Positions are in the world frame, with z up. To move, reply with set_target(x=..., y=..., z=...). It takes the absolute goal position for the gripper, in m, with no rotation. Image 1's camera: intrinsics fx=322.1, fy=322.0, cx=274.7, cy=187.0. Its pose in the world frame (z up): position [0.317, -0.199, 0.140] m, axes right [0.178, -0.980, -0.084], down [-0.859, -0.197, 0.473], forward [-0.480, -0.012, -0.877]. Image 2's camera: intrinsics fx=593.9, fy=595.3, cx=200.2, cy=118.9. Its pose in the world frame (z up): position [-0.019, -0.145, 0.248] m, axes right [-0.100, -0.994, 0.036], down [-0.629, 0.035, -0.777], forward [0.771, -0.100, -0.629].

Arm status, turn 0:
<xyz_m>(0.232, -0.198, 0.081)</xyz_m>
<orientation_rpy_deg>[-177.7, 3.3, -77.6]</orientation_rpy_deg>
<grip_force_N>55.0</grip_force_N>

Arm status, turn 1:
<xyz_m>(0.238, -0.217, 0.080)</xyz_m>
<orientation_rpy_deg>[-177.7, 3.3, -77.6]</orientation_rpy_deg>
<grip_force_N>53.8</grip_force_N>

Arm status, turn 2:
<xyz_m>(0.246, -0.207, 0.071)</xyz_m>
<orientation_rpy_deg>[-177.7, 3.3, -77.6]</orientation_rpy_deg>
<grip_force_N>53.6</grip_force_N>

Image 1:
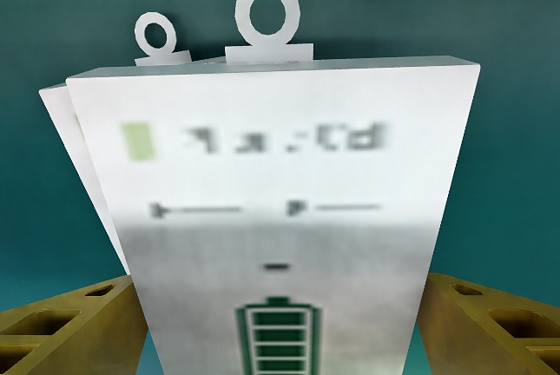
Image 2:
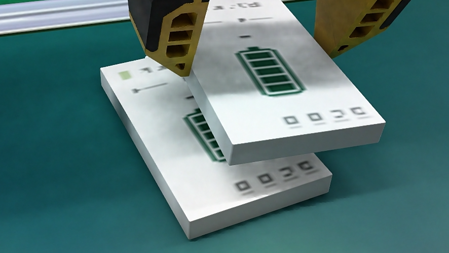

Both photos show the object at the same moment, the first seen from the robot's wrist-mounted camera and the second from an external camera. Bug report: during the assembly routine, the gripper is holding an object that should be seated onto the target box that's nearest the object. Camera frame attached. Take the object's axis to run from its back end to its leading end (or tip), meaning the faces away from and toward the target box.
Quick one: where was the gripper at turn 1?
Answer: (0.238, -0.217, 0.080)
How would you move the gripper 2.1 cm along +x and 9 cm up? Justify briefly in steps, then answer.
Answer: Now at (0.246, -0.207, 0.071)
Move by (0.021, 0.000, 0.090)
x: 0.246 + 0.021 = 0.267
y: -0.207 + 0.000 = -0.207
z: 0.071 + 0.090 = 0.161
Final answer: set_target(x=0.267, y=-0.207, z=0.161)
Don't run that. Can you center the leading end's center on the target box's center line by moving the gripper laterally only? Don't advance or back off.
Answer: set_target(x=0.236, y=-0.180, z=0.071)
